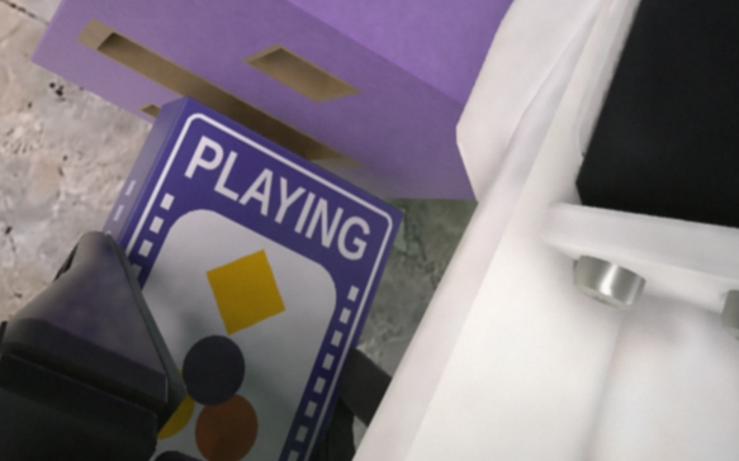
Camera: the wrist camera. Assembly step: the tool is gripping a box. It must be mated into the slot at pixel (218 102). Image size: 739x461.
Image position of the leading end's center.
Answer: [283, 157]

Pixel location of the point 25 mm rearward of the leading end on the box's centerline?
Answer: [242, 255]

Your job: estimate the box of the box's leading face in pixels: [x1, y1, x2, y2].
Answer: [162, 93, 406, 212]

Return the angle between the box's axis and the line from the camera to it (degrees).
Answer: 77.6°

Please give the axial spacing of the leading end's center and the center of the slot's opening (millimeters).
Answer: 6.1 mm

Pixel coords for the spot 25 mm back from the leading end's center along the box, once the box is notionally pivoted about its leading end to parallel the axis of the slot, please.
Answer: [242, 255]

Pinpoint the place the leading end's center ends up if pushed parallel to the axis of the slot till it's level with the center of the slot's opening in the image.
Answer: [293, 134]

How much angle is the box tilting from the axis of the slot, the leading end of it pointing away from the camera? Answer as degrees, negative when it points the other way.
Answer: 0.1

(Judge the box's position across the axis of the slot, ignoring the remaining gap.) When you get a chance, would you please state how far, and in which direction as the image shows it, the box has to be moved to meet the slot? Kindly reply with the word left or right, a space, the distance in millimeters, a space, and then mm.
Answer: left 19.5 mm

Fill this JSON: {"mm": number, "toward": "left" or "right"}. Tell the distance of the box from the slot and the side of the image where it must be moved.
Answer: {"mm": 19.5, "toward": "left"}
